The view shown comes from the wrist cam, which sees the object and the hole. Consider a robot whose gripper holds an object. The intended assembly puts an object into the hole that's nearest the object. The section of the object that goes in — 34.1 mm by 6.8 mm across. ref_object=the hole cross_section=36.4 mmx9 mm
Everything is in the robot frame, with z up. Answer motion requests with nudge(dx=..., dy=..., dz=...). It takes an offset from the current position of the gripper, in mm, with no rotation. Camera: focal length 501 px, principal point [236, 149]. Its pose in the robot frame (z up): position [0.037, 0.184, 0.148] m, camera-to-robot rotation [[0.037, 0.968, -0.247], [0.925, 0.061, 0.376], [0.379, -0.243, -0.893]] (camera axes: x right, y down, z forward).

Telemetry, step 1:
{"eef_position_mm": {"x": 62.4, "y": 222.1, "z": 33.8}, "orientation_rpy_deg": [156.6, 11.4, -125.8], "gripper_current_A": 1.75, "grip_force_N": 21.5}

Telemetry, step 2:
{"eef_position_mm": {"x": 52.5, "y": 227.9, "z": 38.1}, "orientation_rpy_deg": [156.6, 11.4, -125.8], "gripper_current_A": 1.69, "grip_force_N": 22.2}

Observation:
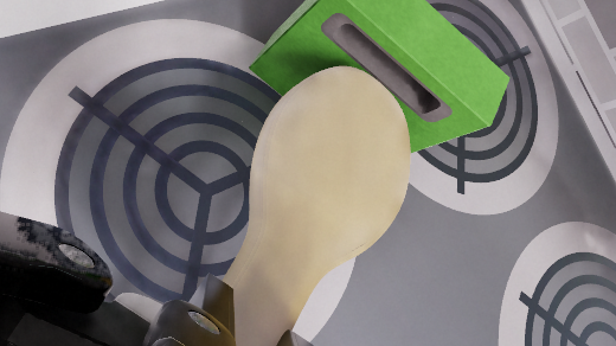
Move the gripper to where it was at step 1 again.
nudge(dx=9.9, dy=-5.8, dz=-4.3)
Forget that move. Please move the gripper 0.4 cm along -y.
nudge(dx=0.0, dy=-4.0, dz=0.0)
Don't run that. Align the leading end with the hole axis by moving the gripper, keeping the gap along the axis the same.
nudge(dx=-1.1, dy=-1.6, dz=6.3)
